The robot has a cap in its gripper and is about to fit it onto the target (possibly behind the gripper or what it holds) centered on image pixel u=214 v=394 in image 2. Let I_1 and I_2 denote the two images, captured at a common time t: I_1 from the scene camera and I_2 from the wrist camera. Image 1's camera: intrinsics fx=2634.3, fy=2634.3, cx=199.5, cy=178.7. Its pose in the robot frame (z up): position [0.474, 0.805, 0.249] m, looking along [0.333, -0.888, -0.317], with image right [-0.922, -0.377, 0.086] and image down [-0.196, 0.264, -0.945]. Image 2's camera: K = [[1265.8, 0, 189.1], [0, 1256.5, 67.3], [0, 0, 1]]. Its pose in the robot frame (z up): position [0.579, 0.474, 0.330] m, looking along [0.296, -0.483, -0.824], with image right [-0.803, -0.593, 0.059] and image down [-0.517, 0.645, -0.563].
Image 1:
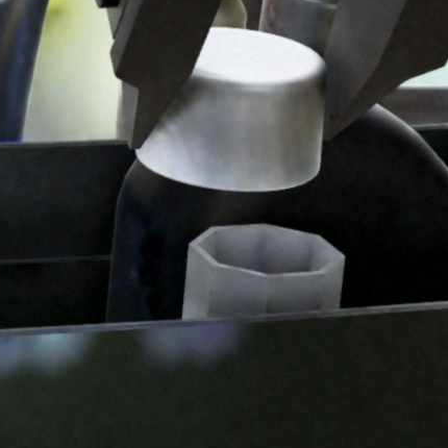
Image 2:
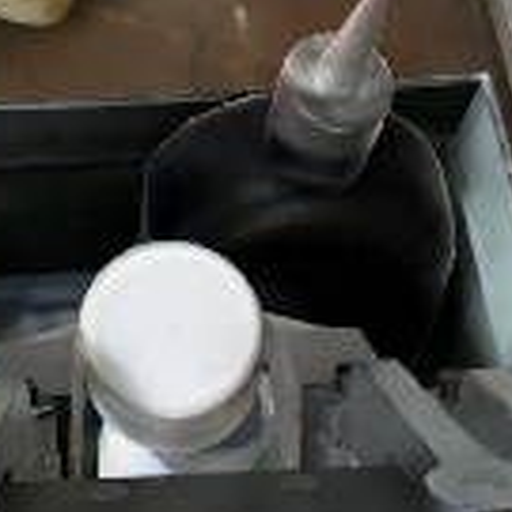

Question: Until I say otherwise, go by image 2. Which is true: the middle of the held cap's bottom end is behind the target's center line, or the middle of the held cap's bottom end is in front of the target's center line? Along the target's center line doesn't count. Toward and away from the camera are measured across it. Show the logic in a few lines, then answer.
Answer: Image 2: lower end at x=171, y=365, target at x=214, y=394
Image 1: lower end at x=227, y=159, target at x=268, y=250
Let g be the gap along the axis, d the offset away from image 2's camera, and s the offset to the right in image 2
s ≈ -8.9 mm
In image 2 it looks 3.3 mm out along the axis: 0.35 g + 0.94 d + 0.05 s = 3.3
In image 1 it looks 14.8 mm out along the axis: 0.94 g + 0.34 d + 0.05 s = 14.8
Solving: g = 17.1 mm, d = -2.4 mm
Answer: in front
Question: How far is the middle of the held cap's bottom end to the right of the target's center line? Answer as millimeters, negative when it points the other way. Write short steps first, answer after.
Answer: Lower end at x=171, y=365, target at x=214, y=394
Gap along the axis ≈ 17.1 mm
Pushed straight on, it lands at x=167, y=397
Its miss has a component of 46.1 px to the left
Scale that way ≈ 5.18 px/mm
Offset = 46.1 / 5.18 = 8.9 mm
Answer: -8.9
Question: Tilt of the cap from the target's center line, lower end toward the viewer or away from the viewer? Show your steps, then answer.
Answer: Lower end at x=171, y=365
10 mm back along its center line: x=173, y=345
If it were straight, that would be at x=174, y=344
The difference has a component of 1.6 px toward the viewer
At about 5.38 px/mm, that's 1.6 / 5.38 = 0.3 mm
Its tail end leans asin(0.3 / 10) = 2° that way, so its lower end points away from the viewer
Answer: away
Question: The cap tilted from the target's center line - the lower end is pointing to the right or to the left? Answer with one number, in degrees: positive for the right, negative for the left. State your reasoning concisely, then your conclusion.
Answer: Lower end at x=171, y=365
10 mm back along its center line: x=173, y=345
If it were straight, that would be at x=174, y=344
The difference has a component of 0.6 px to the left
At about 5.7 px/mm, that's 0.6 / 5.7 = 0.1 mm
Its tail end leans asin(0.1 / 10) = 1° that way, so its lower end points to the right
Answer: 1
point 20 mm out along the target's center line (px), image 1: x=279, y=141
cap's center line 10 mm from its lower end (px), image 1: x=232, y=104
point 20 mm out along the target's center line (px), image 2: x=223, y=355
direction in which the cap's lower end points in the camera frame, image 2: [-0.04, 0.54, 0.84]
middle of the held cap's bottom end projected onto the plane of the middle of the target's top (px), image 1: x=219, y=252
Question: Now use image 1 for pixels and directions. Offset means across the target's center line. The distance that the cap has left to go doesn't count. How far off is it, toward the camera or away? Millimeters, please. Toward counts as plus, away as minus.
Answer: +3.5 mm
